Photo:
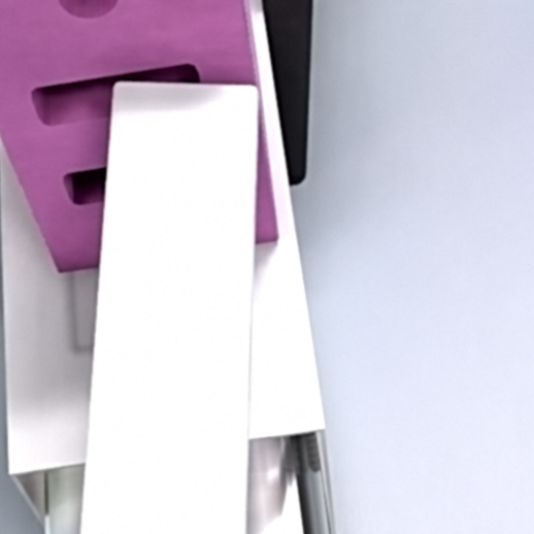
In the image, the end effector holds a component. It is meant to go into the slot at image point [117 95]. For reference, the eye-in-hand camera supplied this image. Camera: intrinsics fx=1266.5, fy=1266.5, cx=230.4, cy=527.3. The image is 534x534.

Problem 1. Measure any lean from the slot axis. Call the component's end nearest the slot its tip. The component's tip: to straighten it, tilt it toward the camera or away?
Away, by 4.8°.
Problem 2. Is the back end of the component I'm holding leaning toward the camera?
No.
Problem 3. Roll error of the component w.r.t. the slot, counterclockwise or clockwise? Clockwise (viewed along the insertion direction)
Clockwise
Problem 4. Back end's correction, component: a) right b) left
a
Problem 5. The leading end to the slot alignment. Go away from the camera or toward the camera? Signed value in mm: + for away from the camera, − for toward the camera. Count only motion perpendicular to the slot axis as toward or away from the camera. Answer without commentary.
4
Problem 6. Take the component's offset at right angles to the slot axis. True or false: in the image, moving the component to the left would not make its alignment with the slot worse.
True
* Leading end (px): [186, 90]
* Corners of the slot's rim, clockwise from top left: [27, 88], [196, 61], [204, 101], [42, 127]
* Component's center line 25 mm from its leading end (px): [176, 289]
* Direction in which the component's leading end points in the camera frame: [0.03, -0.94, 0.33]
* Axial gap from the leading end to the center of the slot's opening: 4 mm
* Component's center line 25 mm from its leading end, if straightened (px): [203, 277]
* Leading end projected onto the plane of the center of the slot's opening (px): [184, 65]
